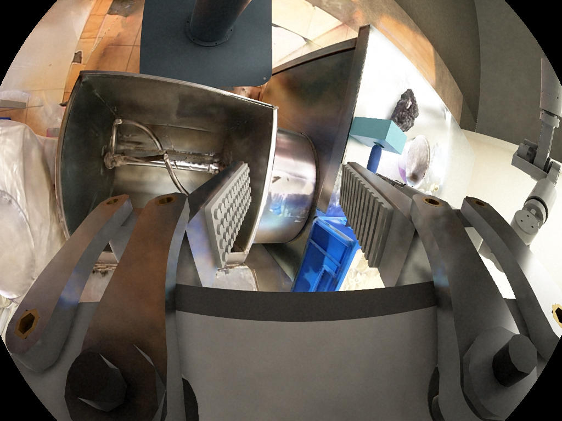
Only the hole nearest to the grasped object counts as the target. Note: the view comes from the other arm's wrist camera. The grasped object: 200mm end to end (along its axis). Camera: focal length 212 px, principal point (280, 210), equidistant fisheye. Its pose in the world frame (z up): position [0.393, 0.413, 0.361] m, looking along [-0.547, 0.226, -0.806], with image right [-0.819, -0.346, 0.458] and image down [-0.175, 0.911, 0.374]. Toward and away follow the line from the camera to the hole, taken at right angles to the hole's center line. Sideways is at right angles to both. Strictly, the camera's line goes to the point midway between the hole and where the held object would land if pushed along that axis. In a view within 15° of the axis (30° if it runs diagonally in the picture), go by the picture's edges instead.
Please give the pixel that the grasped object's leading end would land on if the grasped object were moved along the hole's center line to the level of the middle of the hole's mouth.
(378, 144)

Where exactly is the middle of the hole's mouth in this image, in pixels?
(379, 144)

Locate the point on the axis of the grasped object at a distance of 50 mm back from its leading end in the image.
(372, 166)

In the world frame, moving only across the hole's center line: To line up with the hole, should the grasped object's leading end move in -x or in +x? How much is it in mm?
Hard to tell from this view: somewhere between 9 mm -x and 6 mm +x. I'd look again from closer, or from another side.

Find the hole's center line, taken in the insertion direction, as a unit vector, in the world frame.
[0.00, -1.00, 0.00]

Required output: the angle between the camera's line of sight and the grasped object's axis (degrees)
83 degrees

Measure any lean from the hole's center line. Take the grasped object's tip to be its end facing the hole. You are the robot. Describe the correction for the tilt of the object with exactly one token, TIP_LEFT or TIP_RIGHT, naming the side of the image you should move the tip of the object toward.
TIP_RIGHT

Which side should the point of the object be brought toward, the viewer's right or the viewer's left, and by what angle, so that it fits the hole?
The viewer's right, 5°

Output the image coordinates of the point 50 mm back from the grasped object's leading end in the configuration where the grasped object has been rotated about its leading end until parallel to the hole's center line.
(370, 165)

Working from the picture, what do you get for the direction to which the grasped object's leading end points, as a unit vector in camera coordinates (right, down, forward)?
[0.23, -0.93, -0.29]

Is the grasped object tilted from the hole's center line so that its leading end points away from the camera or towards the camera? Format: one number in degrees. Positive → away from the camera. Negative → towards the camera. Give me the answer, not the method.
-6

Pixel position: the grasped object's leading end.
(378, 145)

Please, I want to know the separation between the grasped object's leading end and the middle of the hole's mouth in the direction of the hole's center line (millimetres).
2 mm

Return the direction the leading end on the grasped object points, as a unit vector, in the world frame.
[0.14, -0.99, -0.01]

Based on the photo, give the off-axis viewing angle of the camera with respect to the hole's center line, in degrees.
77 degrees
